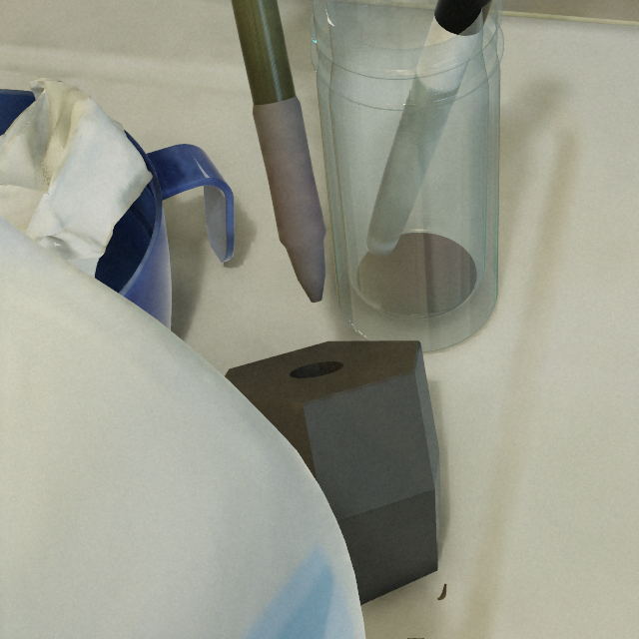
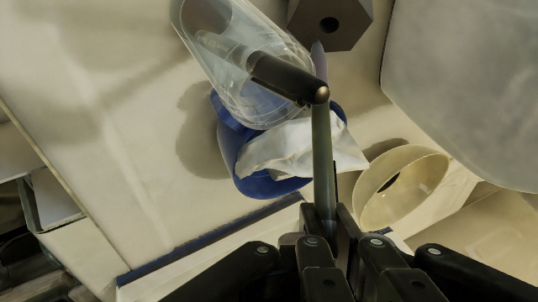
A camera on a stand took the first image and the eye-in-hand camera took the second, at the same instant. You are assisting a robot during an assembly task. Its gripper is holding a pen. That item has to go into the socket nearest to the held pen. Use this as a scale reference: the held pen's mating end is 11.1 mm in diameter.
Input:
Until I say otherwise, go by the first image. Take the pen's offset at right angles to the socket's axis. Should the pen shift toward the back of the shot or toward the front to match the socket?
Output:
Toward the front
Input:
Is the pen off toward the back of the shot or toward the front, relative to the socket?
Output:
Toward the back
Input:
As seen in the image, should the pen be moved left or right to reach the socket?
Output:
Left
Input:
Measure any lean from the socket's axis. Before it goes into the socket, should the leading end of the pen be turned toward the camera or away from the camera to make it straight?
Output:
toward
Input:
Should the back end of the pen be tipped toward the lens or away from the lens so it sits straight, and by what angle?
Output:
Away from the lens, 3°
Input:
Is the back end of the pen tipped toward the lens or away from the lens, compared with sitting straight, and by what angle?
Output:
Toward the lens, 3°
